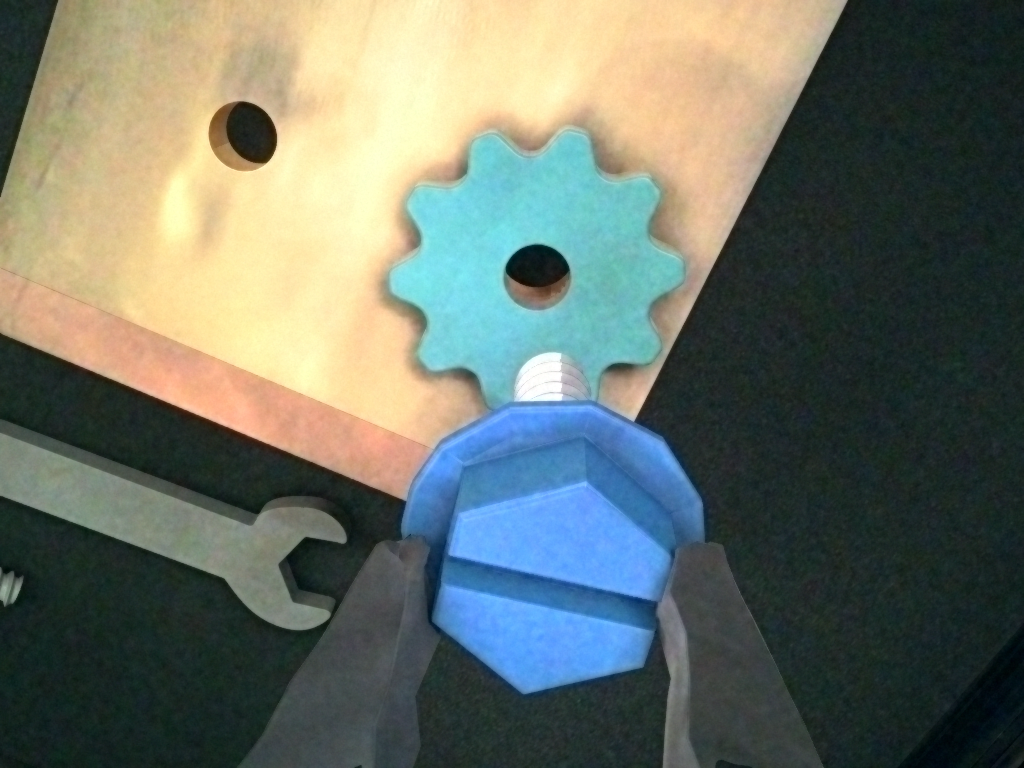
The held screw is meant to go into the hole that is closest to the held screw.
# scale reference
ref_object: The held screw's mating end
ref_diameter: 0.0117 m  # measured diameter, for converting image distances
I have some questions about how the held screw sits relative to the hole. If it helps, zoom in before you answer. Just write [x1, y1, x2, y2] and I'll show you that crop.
[360, 180, 720, 540]
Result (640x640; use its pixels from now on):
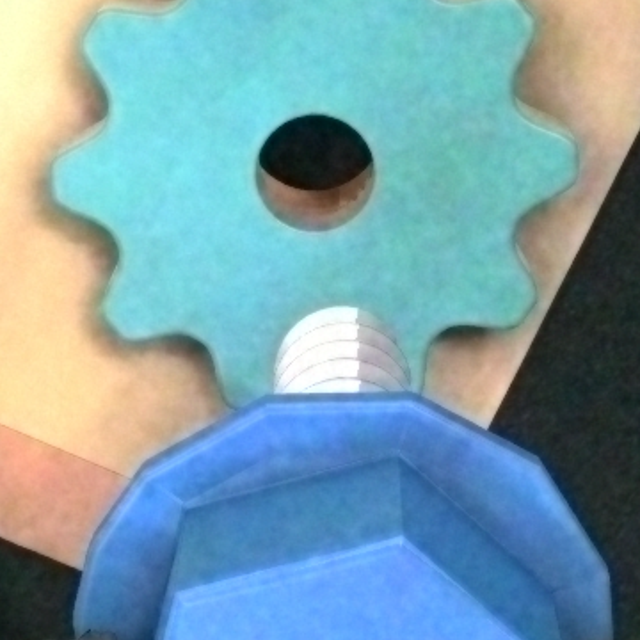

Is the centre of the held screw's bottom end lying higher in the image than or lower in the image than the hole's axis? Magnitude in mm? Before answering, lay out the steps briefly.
Leading end at (338,359), hole at (315,174)
Gap along the axis ≈ 32.9 mm
Pushed straight in, it lands at (338,261)
Its miss has a component of 86.8 px toward the bottom of the picture
Scale that way ≈ 9.58 px/mm
Offset = 86.8 / 9.58 = 9.1 mm
Answer: Lower, 9.1 mm

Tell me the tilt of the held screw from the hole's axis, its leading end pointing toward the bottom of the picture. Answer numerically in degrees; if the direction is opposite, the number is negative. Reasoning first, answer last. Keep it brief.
Leading end at (338,359)
30 mm back along its center line: (338,515)
If it were straight, that would be at (338,486)
The difference has a component of 28.9 px toward the bottom of the picture
At about 12.78 px/mm, that's 28.9 / 12.78 = 2.3 mm
Its back end leans asin(2.3 / 30) = 4° that way, so its leading end points toward the top of the picture
Answer: -4
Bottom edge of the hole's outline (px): (314,232)
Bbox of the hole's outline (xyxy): [256, 116, 374, 230]
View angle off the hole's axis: 13°
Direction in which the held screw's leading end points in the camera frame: [0.03, -0.38, 0.92]
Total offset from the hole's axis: 9.4 mm
